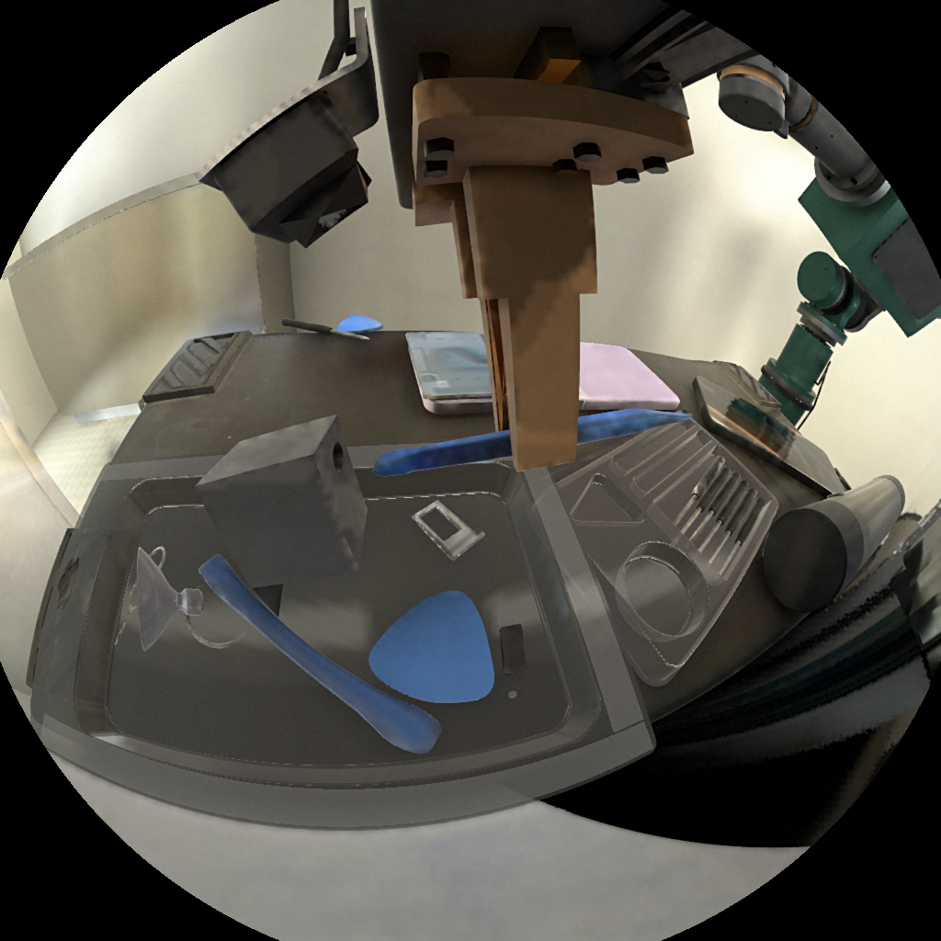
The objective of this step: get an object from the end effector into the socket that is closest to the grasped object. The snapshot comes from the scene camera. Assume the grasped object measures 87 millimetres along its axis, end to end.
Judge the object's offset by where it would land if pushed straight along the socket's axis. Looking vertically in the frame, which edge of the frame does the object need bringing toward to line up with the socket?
The top edge
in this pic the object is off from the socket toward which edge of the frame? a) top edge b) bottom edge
b
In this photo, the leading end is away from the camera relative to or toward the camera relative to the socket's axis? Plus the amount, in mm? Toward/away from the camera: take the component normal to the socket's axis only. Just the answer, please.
Away, 3 mm
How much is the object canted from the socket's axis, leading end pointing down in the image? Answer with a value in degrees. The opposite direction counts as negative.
-1.4
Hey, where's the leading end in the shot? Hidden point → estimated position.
(373, 466)
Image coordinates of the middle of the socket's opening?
(338, 456)
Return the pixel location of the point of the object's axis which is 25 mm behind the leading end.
(479, 446)
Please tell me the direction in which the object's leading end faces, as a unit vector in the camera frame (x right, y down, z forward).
[-0.98, 0.19, -0.08]
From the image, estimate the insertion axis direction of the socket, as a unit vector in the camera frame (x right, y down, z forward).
[-0.97, 0.21, -0.08]
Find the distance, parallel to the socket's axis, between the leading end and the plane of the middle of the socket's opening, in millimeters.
7 mm
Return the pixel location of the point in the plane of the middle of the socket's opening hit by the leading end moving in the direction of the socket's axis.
(345, 472)
